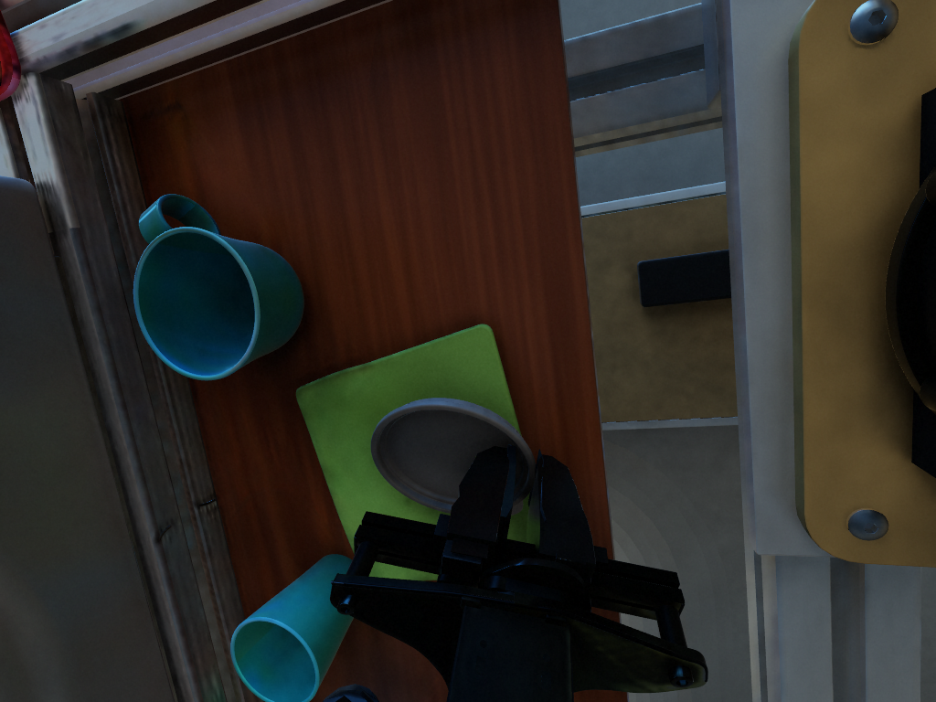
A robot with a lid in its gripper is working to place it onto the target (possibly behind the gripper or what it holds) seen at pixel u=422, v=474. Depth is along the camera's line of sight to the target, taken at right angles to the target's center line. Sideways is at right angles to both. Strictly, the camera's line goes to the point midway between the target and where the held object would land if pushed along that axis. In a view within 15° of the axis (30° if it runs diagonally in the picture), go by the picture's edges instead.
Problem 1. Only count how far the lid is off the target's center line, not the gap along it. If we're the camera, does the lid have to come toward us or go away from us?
away from us
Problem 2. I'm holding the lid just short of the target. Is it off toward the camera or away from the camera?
It's off toward the camera.
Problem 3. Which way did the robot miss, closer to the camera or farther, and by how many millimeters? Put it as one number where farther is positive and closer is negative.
-25.7 mm
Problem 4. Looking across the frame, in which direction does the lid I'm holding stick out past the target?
To the right.
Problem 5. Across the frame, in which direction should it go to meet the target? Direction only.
left
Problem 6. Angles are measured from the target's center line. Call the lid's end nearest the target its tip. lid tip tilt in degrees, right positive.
-18
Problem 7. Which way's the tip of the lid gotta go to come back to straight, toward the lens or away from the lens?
Away
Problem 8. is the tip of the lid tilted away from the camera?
no
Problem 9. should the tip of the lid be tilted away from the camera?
yes
